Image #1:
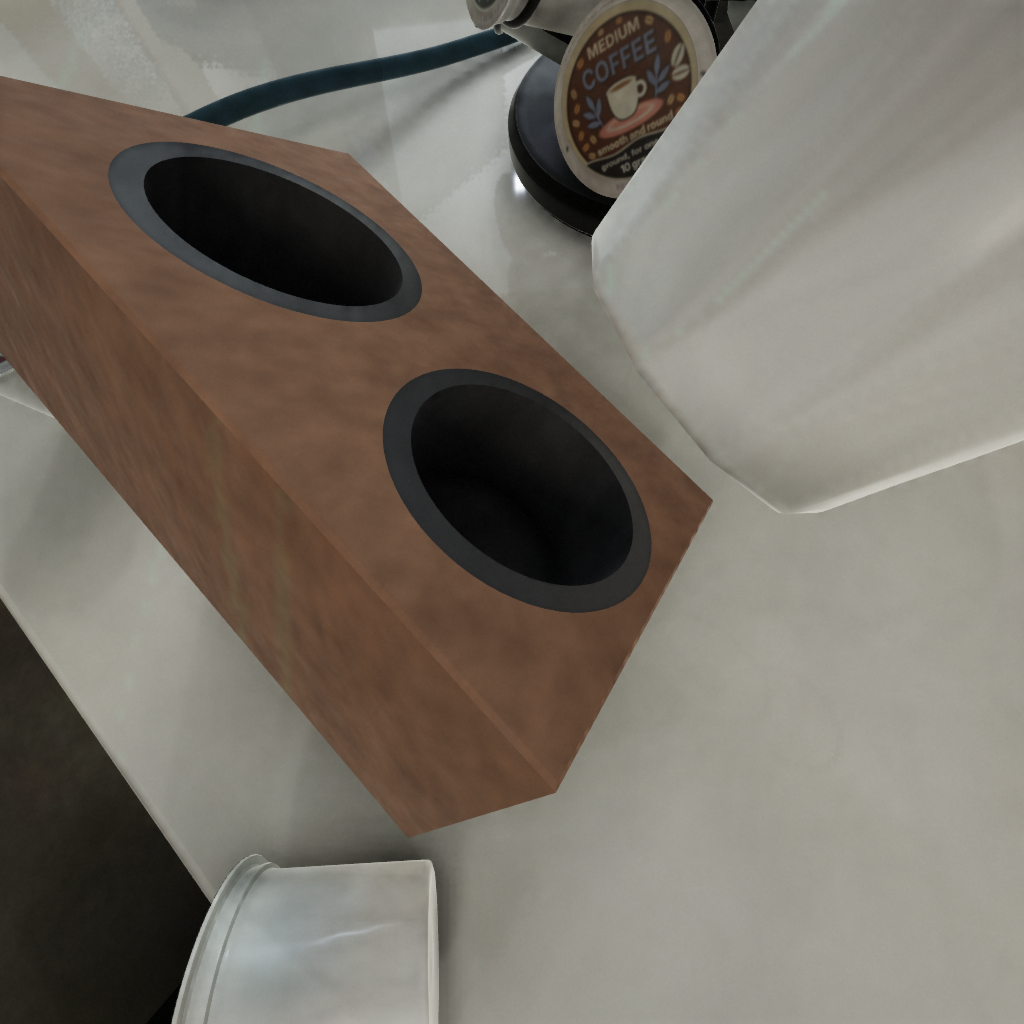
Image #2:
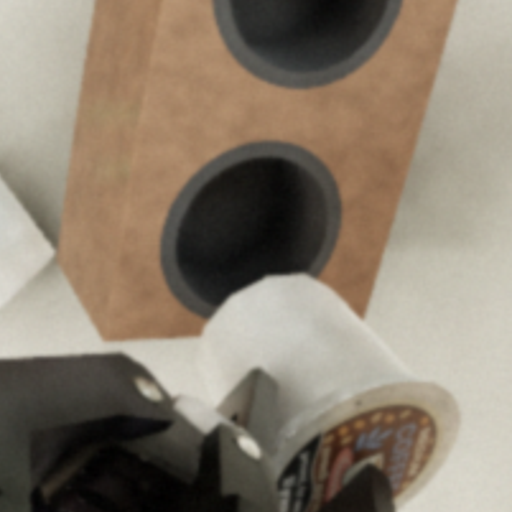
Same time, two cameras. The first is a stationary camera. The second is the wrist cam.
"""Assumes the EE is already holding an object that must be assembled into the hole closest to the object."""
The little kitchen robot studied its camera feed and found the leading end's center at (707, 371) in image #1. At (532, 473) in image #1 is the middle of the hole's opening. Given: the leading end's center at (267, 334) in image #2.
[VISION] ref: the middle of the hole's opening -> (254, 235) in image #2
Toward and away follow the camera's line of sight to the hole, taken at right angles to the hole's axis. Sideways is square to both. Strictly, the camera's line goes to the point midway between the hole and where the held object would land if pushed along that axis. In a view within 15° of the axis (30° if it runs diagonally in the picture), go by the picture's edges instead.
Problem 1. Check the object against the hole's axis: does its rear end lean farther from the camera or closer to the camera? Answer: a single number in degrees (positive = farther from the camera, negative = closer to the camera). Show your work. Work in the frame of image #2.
If it were straight, the object would be seen about 42° from end-on
It's seen about 49° from end-on
Its rear end leans 49 - 42 = 7° farther from the camera, so its leading end points closer to the camera
Final answer: 7

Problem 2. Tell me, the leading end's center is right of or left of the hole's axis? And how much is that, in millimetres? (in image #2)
Left, 15.0 mm
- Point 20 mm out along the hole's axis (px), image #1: (599, 390)
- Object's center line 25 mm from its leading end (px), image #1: (1004, 143)
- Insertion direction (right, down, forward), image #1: [-0.48, 0.58, 0.66]
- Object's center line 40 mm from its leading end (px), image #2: (346, 452)
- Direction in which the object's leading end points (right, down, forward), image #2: [-0.42, -0.66, 0.62]
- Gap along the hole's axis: 34.9 mm
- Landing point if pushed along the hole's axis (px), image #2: (210, 269)
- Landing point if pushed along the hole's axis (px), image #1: (541, 541)

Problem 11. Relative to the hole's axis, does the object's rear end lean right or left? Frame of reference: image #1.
Right

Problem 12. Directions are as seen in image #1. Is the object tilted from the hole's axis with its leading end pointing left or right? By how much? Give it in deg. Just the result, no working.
Left, 9 degrees
